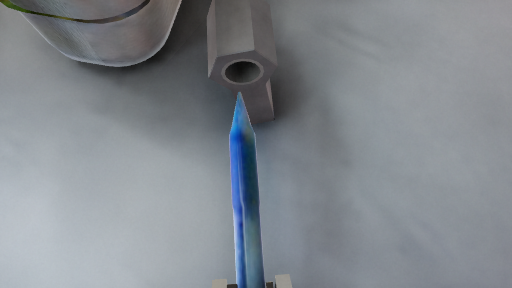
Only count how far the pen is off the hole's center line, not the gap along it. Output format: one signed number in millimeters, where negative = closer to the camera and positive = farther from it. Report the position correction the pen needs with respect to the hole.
-2
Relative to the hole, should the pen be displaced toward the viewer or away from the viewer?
Toward the viewer
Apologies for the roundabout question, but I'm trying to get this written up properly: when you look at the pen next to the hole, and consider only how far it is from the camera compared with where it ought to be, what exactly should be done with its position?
Move it closer to the camera
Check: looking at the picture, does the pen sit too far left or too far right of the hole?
Too far left
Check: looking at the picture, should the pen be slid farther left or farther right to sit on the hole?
Farther right
